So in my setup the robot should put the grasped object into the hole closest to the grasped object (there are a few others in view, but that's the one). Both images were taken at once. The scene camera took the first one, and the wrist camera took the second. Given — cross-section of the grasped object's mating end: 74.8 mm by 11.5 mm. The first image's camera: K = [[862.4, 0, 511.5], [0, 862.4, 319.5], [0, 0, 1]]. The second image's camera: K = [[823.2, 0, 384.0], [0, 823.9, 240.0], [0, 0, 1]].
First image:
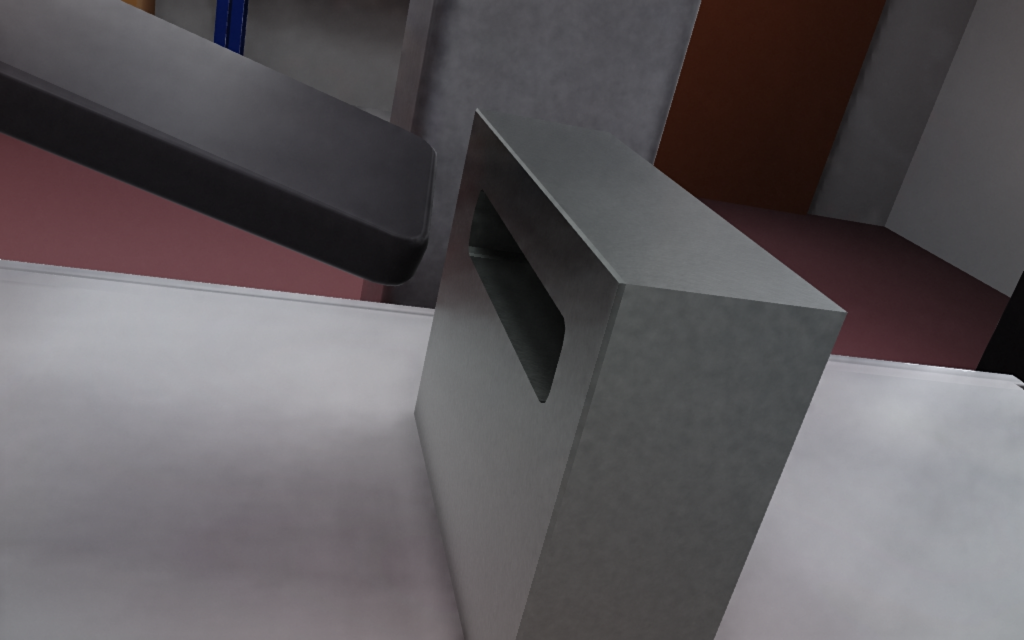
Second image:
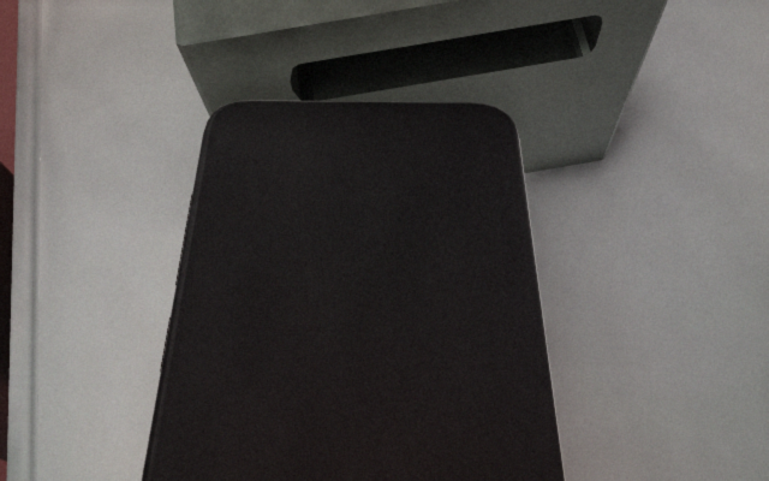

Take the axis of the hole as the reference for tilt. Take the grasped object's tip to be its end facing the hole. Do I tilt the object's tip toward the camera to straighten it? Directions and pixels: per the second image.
Yes.
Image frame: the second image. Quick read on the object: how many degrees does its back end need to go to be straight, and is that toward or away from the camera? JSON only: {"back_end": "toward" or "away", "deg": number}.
{"back_end": "away", "deg": 13.8}
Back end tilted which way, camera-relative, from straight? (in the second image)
Toward the camera.
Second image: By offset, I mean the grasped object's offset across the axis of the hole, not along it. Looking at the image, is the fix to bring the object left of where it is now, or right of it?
The fix is to bring it right.
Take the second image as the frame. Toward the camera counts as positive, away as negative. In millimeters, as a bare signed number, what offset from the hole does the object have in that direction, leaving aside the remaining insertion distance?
7.2
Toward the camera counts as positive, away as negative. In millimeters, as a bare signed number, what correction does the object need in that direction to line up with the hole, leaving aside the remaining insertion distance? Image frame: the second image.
-7.2
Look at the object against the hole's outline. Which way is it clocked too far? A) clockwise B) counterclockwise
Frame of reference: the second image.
A
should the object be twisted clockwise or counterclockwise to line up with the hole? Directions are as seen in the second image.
counterclockwise
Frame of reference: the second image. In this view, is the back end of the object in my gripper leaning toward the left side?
Yes
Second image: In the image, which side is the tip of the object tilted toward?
Right
